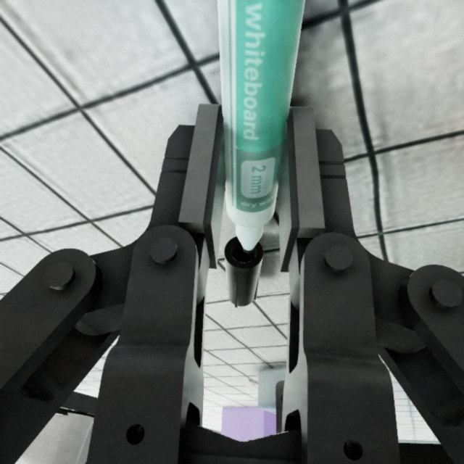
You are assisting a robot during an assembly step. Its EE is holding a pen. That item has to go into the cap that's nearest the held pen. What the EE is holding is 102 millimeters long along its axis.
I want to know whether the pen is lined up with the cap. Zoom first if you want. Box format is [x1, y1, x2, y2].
[200, 210, 300, 310]
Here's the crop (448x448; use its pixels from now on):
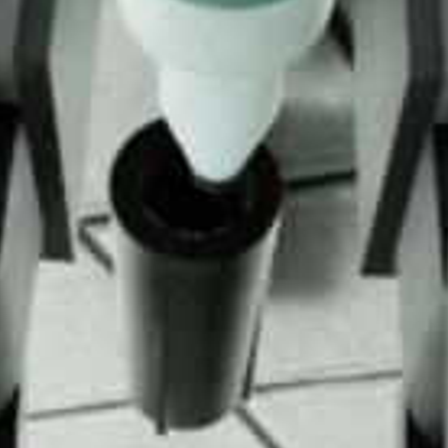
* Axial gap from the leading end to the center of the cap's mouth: 2.2 mm
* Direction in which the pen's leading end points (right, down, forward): [0.01, 0.54, 0.84]
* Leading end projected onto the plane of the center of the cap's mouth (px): (214, 187)
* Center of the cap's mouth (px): (196, 183)
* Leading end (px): (215, 175)
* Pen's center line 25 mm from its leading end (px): (224, 9)
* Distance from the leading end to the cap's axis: 1.7 mm
